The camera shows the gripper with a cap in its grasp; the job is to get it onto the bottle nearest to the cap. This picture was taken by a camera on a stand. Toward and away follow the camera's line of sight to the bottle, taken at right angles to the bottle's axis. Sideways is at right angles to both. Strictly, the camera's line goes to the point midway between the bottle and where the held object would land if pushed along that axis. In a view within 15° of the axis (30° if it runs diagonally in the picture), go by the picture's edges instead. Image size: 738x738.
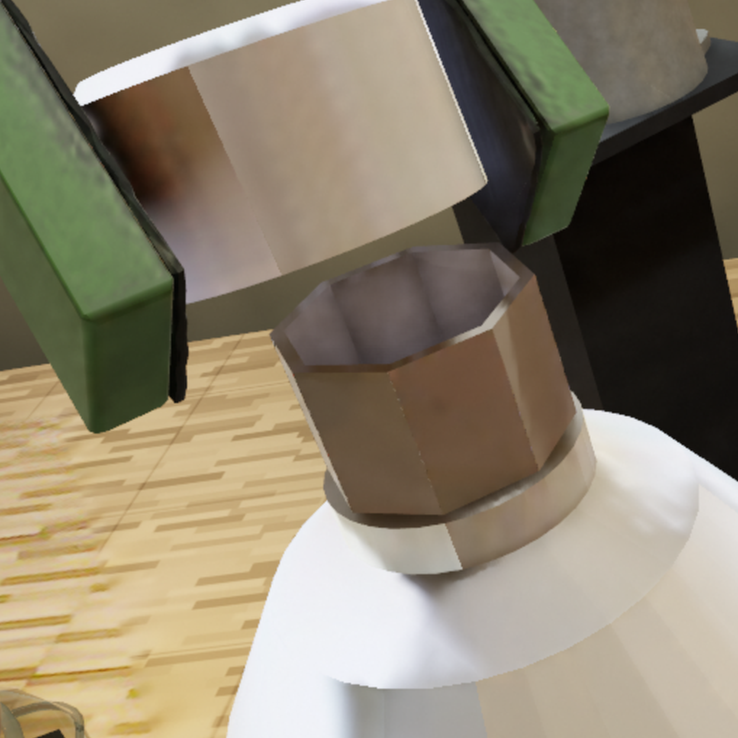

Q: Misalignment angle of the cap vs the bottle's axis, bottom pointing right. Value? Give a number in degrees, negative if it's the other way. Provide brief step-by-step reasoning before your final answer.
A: Bottom at (326, 240)
20 mm back along its center line: (237, 36)
If it were straight, that would be at (248, 39)
The difference has a component of 9.7 px left
At about 11.39 px/mm, that's 9.7 / 11.39 = 0.9 mm
Its back end leans asin(0.9 / 20) = 3° that way, so its bottom points right
Final answer: 3
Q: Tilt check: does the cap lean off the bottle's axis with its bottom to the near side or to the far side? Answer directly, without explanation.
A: near side
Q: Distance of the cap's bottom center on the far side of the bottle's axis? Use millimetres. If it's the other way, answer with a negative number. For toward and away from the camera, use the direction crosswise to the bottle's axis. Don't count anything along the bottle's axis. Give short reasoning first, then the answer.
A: Bottom at (326, 240), bottle at (401, 304)
Gap along the axis ≈ 9.4 mm
Pushed straight on, it lands at (359, 324)
Its miss has a component of 5.3 px to the near side
Scale that way ≈ 4.15 px/mm
Offset = 5.3 / 4.15 = 1.3 mm
Final answer: -1.3
